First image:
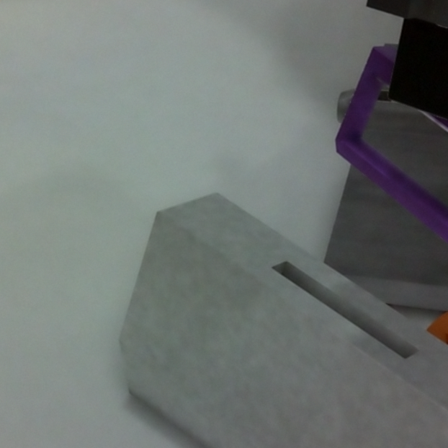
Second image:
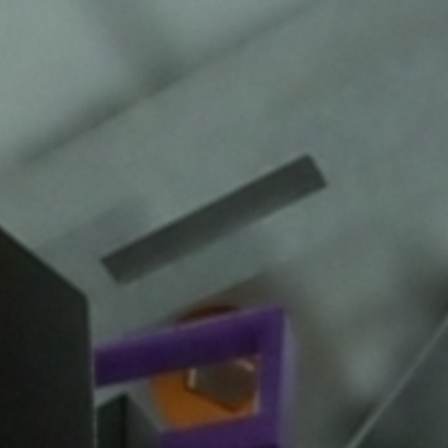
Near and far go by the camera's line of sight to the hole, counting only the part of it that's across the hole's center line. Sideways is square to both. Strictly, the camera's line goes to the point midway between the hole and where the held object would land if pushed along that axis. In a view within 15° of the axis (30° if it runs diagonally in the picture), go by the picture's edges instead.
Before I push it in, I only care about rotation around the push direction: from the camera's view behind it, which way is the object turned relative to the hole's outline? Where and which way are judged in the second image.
Clockwise
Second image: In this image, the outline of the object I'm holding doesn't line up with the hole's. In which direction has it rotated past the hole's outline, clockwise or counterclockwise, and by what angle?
Clockwise, 11.7°.
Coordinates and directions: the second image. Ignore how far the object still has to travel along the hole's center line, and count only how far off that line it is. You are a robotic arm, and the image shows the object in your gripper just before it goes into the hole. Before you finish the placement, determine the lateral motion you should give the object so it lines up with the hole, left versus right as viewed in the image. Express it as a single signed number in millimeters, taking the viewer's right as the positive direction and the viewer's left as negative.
+6.3 mm
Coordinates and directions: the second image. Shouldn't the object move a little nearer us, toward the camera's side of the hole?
No
